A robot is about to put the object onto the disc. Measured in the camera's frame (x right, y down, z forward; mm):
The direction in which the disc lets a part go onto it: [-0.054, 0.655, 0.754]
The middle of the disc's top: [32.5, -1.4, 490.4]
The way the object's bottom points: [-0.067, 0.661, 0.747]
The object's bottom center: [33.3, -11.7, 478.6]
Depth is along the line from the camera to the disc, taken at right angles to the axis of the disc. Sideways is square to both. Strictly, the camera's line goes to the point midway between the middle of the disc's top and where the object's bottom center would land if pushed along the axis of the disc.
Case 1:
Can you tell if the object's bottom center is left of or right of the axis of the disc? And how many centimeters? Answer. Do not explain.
left, 0.01 cm
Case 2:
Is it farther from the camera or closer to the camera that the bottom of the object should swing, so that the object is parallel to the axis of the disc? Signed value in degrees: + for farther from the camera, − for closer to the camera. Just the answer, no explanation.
0.6
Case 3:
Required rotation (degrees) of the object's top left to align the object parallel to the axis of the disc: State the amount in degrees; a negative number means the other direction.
0.7
